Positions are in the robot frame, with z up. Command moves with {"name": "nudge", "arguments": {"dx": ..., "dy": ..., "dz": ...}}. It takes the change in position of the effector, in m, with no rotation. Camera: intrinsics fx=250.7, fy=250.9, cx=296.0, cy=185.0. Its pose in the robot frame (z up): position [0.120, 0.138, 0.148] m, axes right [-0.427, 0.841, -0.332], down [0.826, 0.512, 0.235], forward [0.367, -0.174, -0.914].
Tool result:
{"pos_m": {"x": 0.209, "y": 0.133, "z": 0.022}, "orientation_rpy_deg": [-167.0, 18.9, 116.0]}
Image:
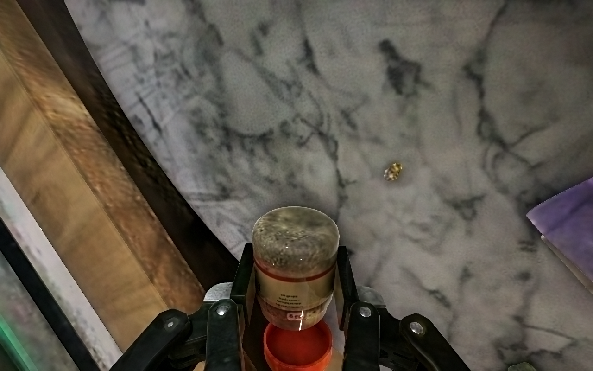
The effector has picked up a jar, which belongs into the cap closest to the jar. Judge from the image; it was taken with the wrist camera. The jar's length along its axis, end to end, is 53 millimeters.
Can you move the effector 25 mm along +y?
{"name": "nudge", "arguments": {"dx": 0.000, "dy": 0.025, "dz": 0.000}}
